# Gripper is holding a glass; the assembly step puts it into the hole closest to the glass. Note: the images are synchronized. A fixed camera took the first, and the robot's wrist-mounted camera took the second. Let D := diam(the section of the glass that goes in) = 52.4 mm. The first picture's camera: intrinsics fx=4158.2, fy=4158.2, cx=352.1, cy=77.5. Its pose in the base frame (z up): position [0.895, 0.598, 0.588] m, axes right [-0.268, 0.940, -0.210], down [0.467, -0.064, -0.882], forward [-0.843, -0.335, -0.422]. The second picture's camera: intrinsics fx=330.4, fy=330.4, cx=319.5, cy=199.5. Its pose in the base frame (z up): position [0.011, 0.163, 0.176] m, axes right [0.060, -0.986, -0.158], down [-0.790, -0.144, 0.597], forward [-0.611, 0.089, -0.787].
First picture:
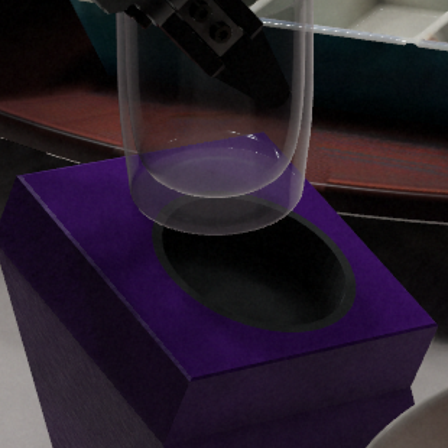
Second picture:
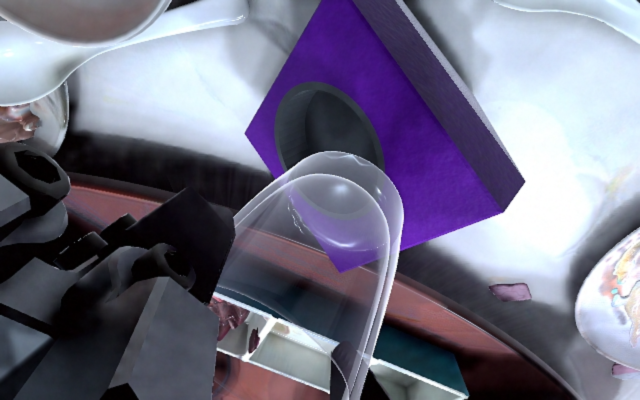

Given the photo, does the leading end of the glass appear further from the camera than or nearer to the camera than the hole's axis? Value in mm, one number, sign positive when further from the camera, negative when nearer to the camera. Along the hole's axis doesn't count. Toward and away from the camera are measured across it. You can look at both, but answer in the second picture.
-3.3
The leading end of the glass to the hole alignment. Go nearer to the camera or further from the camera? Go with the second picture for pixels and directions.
Further
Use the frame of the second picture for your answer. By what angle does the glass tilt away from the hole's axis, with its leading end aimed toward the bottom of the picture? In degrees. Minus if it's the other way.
-14
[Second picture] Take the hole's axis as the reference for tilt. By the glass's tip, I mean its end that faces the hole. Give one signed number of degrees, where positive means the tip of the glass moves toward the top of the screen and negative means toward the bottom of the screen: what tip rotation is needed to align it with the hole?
-14
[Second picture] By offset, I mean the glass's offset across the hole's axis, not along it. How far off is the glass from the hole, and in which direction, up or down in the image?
21.6 mm down
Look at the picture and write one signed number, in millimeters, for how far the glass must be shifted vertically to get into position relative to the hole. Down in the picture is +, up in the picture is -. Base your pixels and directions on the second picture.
-21.6 mm
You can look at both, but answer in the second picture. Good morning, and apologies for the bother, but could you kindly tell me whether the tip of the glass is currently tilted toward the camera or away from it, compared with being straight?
Away
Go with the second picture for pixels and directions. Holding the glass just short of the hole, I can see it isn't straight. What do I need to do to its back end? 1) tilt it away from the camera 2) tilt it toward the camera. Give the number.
1
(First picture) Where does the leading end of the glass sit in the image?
[216, 191]
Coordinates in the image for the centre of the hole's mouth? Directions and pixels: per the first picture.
[254, 260]
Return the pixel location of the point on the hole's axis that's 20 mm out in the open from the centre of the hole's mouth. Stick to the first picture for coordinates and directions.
[277, 206]
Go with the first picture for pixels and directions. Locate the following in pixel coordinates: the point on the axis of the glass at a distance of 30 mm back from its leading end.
[215, 99]
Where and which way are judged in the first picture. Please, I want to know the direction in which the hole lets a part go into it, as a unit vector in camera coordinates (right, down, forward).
[-0.33, 0.78, 0.54]
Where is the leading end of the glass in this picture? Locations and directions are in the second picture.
[342, 205]
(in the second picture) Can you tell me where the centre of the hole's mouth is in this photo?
[323, 156]
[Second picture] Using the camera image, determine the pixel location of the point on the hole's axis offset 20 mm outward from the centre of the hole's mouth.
[288, 174]
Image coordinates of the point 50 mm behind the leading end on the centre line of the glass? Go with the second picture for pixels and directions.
[285, 301]
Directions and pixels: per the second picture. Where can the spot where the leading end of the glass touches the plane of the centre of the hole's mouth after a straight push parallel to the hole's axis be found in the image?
[354, 197]
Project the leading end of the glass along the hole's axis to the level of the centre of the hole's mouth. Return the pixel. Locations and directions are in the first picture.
[208, 212]
